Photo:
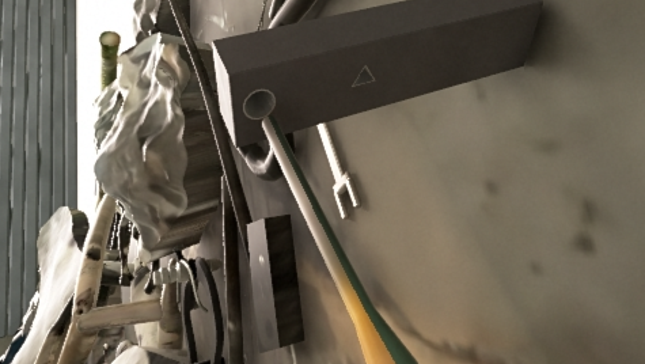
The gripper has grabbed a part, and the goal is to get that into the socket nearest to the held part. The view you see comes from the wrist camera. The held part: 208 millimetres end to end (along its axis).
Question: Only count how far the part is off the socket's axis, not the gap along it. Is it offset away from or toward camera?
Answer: Away
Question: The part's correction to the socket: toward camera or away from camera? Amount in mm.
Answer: Toward camera, 4.4 mm.
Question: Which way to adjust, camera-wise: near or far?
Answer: Near.
